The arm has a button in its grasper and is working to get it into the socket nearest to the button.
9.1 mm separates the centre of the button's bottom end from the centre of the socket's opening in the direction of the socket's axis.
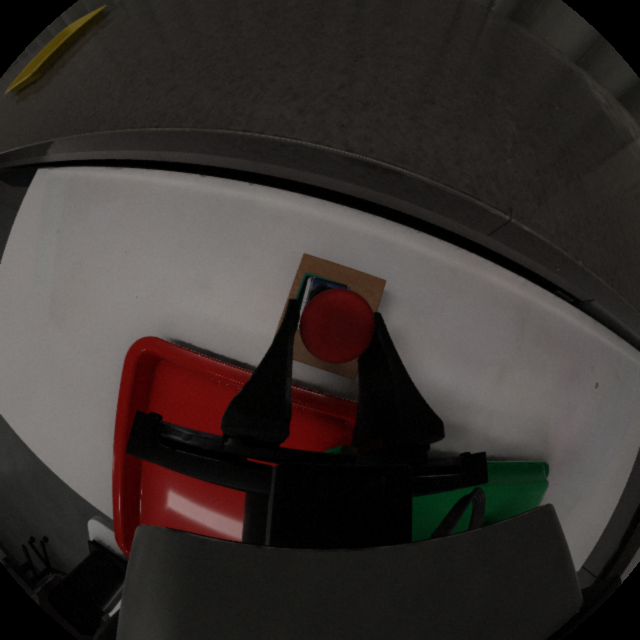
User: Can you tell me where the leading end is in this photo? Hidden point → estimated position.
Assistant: [321, 304]
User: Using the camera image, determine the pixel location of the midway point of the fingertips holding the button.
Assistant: [334, 315]
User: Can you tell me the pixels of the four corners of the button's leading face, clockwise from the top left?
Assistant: [308, 278], [345, 287], [333, 330], [297, 322]
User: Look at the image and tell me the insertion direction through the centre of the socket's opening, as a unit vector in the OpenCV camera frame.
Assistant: [0.00, 0.08, 1.00]
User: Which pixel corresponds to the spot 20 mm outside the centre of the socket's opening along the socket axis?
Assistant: [316, 301]
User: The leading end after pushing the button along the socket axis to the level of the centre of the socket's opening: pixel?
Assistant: [321, 306]
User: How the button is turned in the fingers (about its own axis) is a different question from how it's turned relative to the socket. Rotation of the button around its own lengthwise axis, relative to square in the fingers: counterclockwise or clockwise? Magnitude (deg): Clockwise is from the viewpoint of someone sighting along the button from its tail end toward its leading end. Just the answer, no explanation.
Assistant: 2.6° clockwise
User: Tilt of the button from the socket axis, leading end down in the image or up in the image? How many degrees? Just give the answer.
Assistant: 16.8° up
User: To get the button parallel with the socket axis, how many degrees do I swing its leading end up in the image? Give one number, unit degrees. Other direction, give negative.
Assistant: -16.8
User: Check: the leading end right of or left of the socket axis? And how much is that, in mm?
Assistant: 3.6 mm right
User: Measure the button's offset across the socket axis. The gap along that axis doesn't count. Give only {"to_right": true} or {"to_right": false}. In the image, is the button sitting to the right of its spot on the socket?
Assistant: {"to_right": true}
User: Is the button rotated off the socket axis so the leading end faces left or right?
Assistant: left
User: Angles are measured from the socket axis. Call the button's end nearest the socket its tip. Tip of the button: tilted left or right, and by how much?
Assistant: Left by 6.8°
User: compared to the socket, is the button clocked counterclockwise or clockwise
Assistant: counterclockwise
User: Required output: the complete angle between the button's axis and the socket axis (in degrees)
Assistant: 18.2
